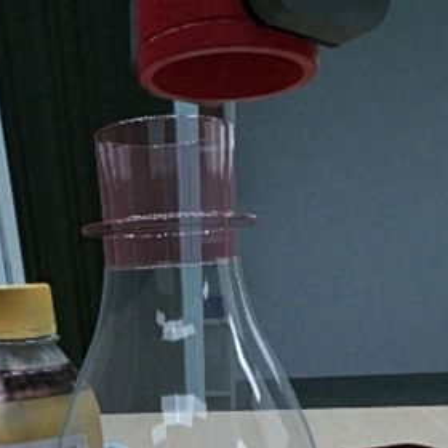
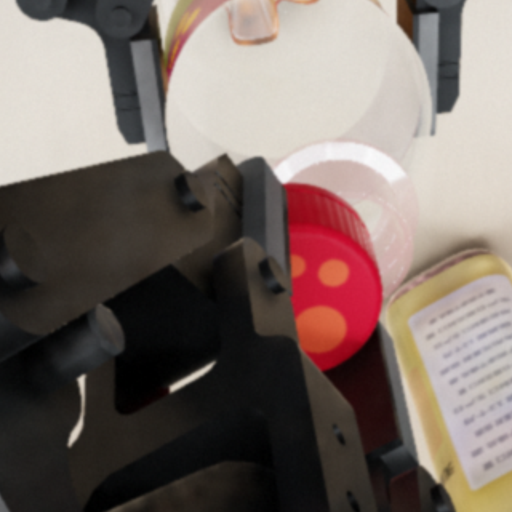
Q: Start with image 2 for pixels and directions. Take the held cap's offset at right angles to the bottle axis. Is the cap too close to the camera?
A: Yes.
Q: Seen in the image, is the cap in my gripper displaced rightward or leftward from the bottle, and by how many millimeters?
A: Leftward, 10.2 mm
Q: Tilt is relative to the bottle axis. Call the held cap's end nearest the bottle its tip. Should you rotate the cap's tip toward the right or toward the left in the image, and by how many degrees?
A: Toward the left, 2°
